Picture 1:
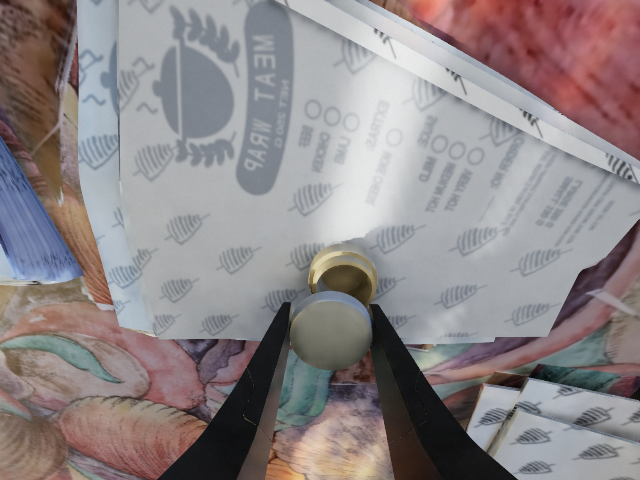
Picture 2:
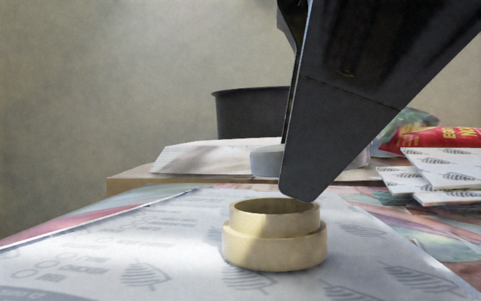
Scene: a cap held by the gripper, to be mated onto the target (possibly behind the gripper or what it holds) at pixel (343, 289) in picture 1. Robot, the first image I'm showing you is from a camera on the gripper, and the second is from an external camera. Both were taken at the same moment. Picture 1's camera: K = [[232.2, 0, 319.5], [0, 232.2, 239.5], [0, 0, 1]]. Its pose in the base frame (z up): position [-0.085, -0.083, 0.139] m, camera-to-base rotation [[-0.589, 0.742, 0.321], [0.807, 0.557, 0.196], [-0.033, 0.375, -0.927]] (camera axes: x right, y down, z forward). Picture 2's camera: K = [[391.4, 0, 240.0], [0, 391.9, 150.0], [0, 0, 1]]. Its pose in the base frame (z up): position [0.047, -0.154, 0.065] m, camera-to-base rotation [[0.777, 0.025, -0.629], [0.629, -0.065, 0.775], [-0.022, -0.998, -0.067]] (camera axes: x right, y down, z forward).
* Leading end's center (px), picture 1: [330, 326]
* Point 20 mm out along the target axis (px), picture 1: [346, 314]
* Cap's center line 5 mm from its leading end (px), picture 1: [330, 332]
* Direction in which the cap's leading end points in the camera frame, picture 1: [0.03, -0.29, 0.96]
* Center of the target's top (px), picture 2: [273, 205]
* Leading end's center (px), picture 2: [307, 168]
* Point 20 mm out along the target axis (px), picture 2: [273, 151]
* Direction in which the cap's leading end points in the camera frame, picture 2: [0.11, 0.99, 0.05]
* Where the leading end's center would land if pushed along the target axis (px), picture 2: [307, 208]
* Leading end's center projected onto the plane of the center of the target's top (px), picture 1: [330, 307]

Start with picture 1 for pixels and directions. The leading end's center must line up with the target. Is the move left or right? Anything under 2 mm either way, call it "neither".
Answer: Right

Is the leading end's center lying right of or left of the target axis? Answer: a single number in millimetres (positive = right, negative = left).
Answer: -7.9

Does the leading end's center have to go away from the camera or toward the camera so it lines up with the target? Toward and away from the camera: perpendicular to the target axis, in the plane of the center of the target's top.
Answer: Toward

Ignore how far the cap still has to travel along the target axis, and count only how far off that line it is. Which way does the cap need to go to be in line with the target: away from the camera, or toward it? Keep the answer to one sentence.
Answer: It needs to go toward the camera.

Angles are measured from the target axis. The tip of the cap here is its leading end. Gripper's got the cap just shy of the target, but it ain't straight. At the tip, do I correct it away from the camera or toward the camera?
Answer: Toward
